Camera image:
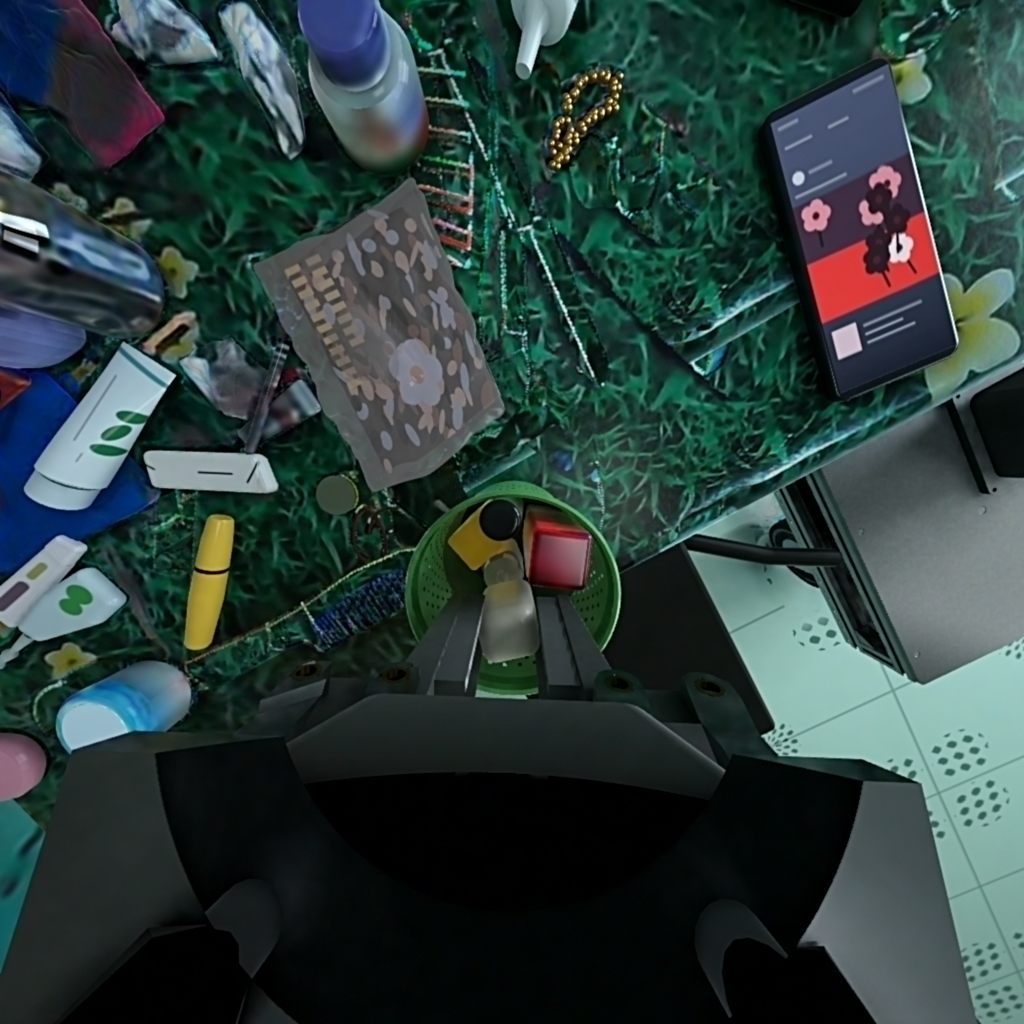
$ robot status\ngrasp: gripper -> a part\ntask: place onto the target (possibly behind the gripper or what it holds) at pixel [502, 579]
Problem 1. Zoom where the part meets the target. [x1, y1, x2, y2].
[450, 540, 560, 650]
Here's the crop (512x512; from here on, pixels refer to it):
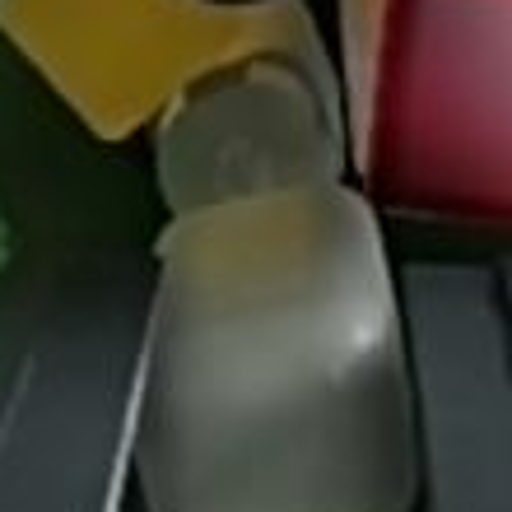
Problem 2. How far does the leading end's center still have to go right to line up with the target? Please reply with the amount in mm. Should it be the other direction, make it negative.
-4.5
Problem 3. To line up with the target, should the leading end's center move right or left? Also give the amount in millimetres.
left, 4.5 mm
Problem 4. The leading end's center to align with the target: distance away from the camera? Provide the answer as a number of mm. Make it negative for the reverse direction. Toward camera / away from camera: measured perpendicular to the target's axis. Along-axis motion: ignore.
0.5
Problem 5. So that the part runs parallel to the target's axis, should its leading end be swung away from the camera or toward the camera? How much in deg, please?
toward, 3°
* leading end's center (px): (277, 294)
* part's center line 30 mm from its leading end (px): (272, 431)
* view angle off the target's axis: 20°
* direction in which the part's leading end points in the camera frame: [0.01, -0.11, 0.99]
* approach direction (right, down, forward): [0.01, -0.16, 0.99]
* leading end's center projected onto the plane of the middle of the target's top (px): (281, 180)
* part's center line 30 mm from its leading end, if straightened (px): (271, 448)
